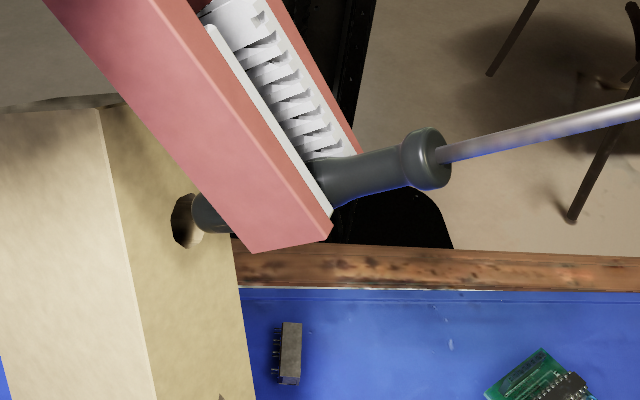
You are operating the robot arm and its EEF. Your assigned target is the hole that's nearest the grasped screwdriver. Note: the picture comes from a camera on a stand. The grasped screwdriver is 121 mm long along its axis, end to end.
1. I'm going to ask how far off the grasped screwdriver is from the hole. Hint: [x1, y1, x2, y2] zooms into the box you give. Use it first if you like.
[120, 120, 250, 250]
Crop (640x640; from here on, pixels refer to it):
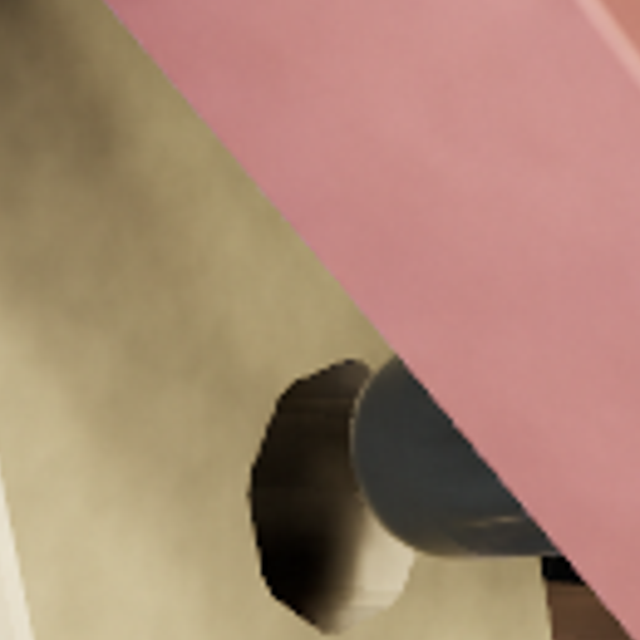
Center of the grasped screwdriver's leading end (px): [410, 459]
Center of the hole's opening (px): [342, 496]
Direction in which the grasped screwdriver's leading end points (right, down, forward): [-0.79, 0.18, 0.59]
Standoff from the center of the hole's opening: 5.4 mm
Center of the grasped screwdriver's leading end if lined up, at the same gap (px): [433, 501]
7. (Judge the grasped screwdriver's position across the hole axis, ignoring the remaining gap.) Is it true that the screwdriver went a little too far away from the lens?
No
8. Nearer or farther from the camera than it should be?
nearer
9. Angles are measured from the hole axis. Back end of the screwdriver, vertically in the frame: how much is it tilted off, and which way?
11°, up
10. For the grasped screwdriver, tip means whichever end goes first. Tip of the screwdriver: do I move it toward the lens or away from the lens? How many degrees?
Toward the lens, 8°
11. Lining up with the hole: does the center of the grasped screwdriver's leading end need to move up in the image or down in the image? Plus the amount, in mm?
Down, 1.9 mm
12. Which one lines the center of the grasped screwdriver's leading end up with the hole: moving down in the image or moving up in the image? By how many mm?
Down, 1.9 mm
